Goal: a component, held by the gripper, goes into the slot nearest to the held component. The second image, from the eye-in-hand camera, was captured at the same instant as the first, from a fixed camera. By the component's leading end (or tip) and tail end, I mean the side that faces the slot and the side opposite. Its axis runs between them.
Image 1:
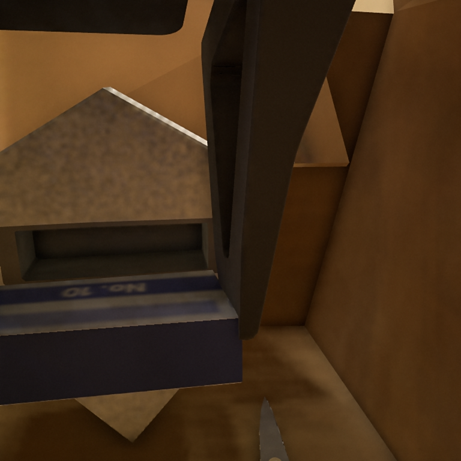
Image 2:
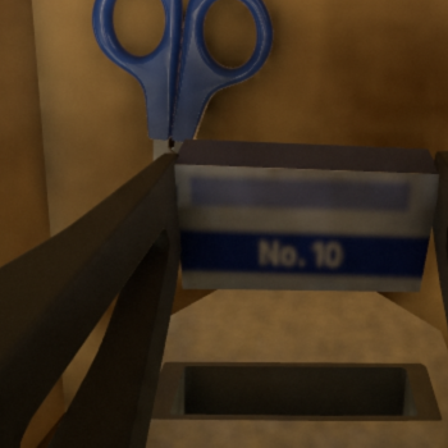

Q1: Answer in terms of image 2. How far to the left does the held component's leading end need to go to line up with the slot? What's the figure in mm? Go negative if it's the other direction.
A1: 0
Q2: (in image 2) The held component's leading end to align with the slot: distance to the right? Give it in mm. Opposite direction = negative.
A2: 0
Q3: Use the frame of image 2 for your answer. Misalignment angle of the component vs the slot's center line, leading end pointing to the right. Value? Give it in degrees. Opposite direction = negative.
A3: 0
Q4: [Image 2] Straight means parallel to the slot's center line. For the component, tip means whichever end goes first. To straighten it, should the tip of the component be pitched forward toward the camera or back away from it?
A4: The tip should be pitched forward toward the camera.
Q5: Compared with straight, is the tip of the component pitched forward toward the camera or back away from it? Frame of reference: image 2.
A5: The tip is pitched back away from the camera.
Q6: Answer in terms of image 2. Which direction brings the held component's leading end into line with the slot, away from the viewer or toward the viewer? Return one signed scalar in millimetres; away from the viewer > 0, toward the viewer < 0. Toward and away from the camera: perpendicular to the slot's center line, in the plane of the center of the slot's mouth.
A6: -3
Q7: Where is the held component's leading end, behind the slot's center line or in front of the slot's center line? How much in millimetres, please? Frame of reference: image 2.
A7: behind, 3 mm
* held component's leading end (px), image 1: (107, 304)
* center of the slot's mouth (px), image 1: (116, 251)
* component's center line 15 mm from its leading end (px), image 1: (99, 333)
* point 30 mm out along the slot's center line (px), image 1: (106, 298)
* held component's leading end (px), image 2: (303, 272)
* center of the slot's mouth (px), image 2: (296, 389)
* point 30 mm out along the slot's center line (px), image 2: (301, 264)
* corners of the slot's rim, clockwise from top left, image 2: (183, 365), (406, 367), (418, 415), (168, 415)
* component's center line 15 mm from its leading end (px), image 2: (306, 210)
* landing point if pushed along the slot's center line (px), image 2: (298, 379)
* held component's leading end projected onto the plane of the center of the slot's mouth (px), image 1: (115, 261)
